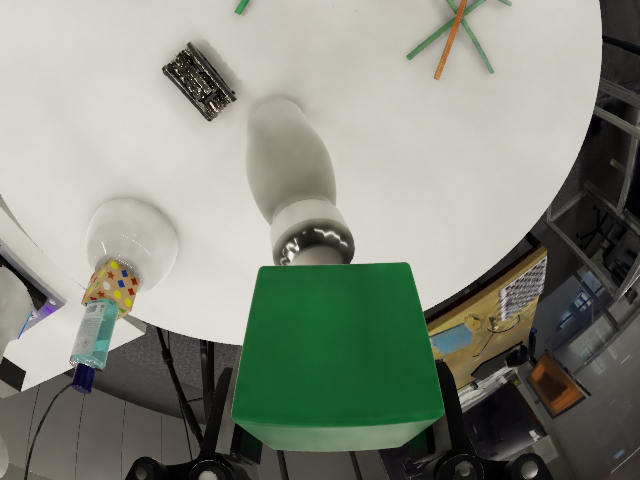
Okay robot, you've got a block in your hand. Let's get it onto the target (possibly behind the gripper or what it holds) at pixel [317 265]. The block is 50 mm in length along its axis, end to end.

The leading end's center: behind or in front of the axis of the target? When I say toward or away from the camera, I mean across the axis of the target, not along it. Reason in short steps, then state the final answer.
Leading end at (334, 307), target at (317, 265)
Gap along the axis ≈ 35.0 mm
Pushed straight on, it lands at (316, 248)
Its miss has a component of 17.1 px toward the viewer
Scale that way ≈ 1.5 px/mm
Offset = 17.1 / 1.5 = 11.4 mm
Answer: in front

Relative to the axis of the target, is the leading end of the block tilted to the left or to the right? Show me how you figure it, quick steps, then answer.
Leading end at (334, 307)
50 mm back along its center line: (337, 442)
If it were straight, that would be at (376, 435)
The difference has a component of 38.9 px to the left
At about 3.45 px/mm, that's 38.9 / 3.45 = 11.3 mm
Its tail end leans asin(11.3 / 50) = 13° that way, so its leading end points to the right
Answer: right
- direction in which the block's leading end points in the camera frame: [0.01, -0.65, 0.76]
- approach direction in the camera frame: [-0.21, -0.62, 0.75]
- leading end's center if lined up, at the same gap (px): (335, 324)
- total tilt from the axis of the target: 13°
